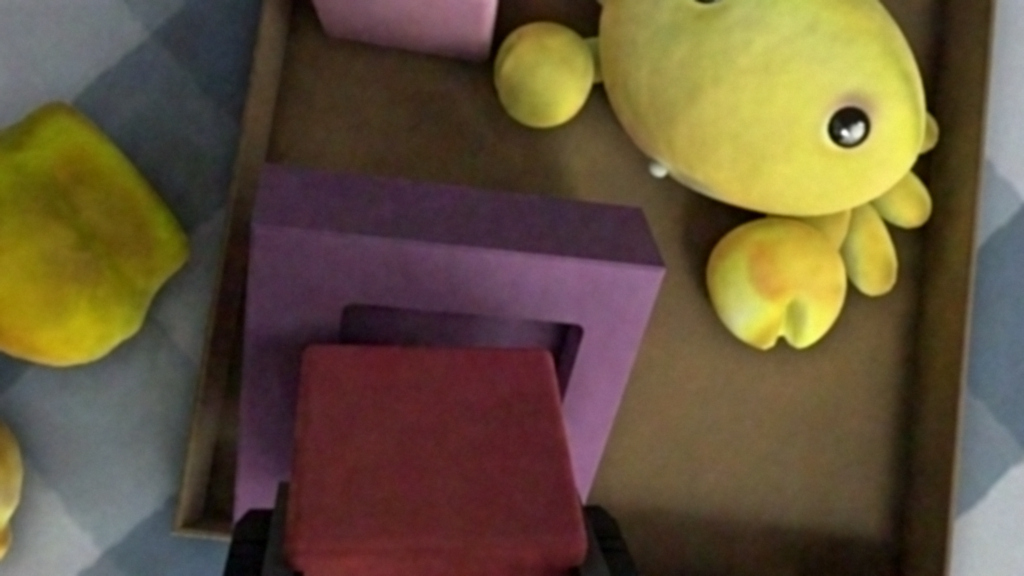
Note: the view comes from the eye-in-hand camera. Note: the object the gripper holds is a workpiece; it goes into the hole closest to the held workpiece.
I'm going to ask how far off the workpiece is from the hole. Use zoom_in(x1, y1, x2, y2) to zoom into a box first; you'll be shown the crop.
zoom_in(180, 16, 740, 576)
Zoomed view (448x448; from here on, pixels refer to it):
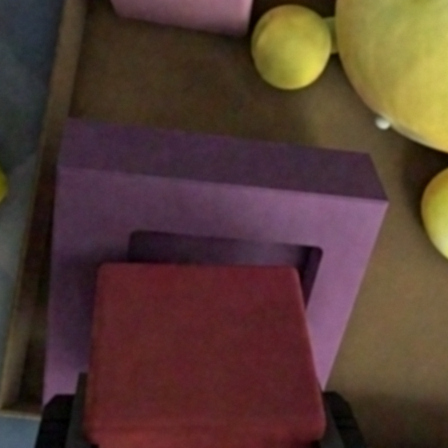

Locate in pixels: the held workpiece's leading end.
(194, 331)

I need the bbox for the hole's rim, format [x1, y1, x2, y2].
[112, 228, 325, 382]

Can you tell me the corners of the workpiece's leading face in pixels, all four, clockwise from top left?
(99, 259), (296, 262), (273, 392), (101, 393)

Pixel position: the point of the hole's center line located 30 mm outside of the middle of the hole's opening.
(220, 395)

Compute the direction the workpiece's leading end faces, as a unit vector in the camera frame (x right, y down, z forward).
[-0.10, -0.61, 0.78]

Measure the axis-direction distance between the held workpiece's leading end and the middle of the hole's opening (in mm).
5.9

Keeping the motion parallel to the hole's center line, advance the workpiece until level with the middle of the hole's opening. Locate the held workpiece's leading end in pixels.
(193, 316)

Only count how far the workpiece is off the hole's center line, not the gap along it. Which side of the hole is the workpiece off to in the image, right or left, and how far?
Left, 5.7 mm

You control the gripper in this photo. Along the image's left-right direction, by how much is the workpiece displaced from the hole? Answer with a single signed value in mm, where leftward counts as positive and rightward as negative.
+5.7 mm

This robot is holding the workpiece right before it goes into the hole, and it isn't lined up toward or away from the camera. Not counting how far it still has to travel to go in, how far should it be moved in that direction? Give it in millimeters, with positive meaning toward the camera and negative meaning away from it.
+0.9 mm

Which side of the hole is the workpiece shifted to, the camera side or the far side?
The far side, 0.9 mm.

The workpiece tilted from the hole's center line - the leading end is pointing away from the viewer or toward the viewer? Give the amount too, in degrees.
2° toward

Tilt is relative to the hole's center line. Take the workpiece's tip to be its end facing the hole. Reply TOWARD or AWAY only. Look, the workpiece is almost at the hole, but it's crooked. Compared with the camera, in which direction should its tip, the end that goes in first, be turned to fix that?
AWAY

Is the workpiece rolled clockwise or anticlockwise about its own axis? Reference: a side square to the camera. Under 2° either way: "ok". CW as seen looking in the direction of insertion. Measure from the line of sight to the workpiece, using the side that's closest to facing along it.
clockwise

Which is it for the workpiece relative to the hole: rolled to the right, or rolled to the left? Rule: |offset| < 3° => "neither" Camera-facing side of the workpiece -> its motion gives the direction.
left

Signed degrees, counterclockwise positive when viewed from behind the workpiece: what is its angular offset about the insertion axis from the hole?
+5

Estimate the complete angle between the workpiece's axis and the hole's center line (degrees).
2
